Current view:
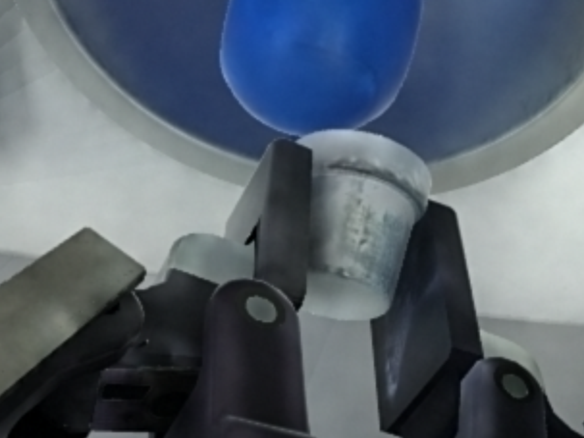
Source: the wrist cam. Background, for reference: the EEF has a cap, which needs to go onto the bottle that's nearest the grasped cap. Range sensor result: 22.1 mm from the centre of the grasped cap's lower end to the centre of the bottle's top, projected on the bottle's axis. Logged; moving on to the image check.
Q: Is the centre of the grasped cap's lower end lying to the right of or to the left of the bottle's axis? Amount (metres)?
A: Right, 0.011 m

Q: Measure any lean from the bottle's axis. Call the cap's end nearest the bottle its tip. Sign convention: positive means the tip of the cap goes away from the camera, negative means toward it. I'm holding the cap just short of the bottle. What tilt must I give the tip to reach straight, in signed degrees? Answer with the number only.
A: 16

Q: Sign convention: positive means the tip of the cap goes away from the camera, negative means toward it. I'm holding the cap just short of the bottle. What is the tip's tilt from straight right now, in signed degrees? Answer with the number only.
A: -16
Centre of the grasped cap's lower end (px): (358, 170)
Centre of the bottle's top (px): (311, 82)
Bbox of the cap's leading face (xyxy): [287, 128, 431, 207]
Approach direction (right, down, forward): [0.11, -0.67, 0.74]
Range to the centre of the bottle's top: 18.7 cm
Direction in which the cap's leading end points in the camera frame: [0.19, -0.83, 0.53]
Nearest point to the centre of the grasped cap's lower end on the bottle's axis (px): (295, 161)
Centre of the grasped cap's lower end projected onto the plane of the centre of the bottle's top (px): (369, 90)
